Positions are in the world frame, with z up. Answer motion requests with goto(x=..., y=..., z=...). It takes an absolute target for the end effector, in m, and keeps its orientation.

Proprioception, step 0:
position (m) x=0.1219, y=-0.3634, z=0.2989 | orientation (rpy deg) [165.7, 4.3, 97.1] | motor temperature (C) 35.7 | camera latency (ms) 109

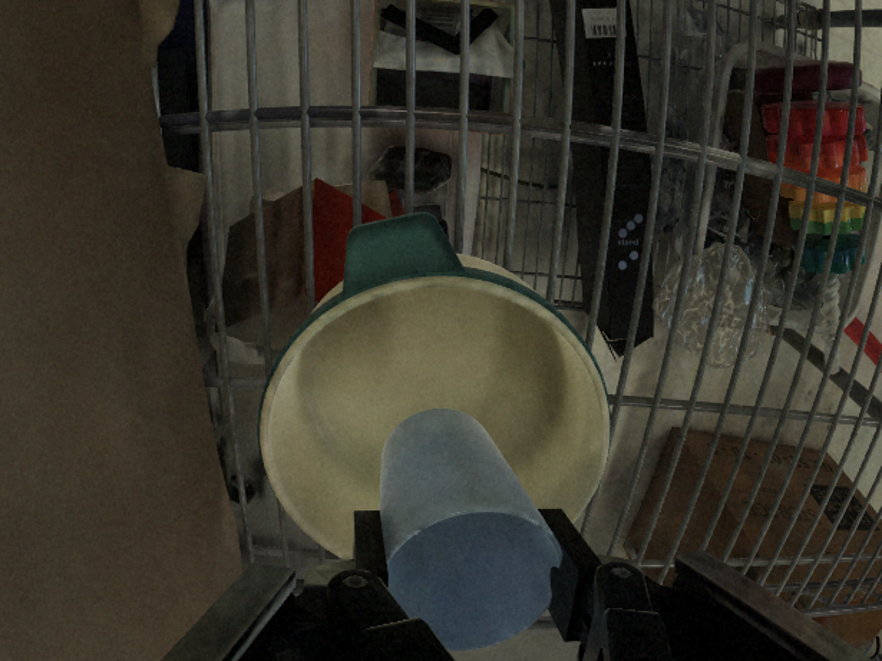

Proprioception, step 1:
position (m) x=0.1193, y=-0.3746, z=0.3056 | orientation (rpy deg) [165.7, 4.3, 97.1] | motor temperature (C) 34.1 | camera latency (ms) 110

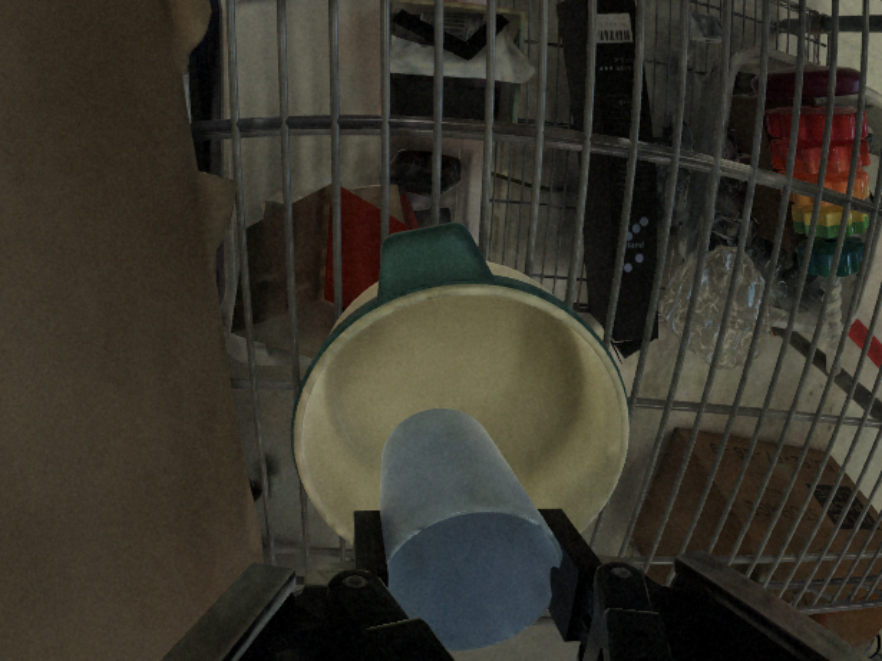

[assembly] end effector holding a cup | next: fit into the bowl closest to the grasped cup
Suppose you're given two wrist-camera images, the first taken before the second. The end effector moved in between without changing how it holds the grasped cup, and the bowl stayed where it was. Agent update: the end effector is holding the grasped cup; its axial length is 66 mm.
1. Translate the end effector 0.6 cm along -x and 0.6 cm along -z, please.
goto(x=0.1133, y=-0.3746, z=0.2996)

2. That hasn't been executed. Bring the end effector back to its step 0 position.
goto(x=0.1219, y=-0.3634, z=0.2989)
